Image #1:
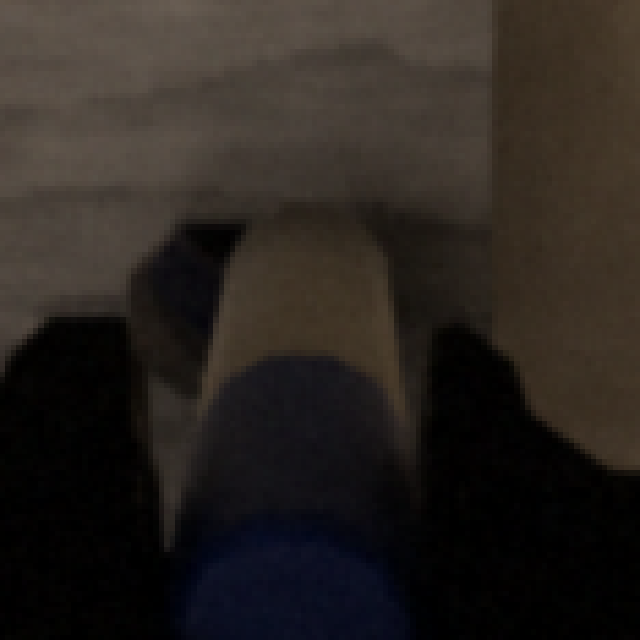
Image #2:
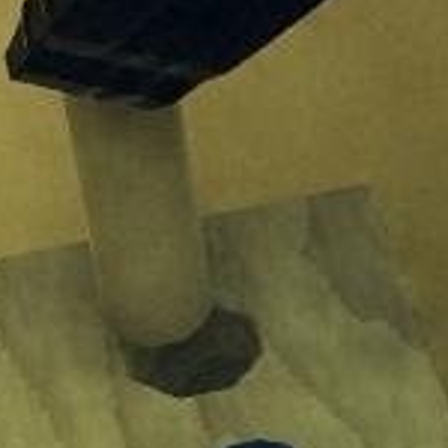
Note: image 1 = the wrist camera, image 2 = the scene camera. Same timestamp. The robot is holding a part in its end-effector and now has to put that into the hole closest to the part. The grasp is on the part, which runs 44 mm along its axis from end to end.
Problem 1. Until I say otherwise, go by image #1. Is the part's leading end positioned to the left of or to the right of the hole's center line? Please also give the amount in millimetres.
Right, 4.4 mm
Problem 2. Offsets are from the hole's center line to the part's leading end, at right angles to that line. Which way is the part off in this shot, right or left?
It's off to the right.
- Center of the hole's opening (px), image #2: (192,345)
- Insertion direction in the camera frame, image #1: [-0.03, -0.19, 0.98]
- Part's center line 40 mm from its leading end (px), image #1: (295,595)
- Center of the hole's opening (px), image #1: (226,311)
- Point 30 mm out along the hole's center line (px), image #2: (152,55)
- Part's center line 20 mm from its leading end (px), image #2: (125,123)
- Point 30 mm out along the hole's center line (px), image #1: (191,545)
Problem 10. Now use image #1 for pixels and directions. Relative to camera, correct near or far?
Far
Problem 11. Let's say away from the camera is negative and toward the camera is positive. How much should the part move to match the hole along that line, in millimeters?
-2.3 mm
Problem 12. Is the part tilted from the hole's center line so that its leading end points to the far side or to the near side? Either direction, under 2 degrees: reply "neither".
neither
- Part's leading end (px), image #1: (307,278)
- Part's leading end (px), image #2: (157,309)
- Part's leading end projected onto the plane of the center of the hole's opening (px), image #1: (307,277)
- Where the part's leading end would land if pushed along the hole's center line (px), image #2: (158,312)
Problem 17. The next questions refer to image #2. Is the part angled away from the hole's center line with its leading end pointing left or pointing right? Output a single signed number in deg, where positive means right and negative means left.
1
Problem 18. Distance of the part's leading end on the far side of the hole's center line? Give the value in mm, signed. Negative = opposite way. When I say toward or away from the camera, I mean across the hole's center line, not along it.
4.4
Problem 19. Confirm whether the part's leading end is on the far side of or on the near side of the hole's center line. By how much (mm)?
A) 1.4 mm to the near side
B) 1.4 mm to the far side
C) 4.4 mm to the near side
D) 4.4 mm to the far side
D
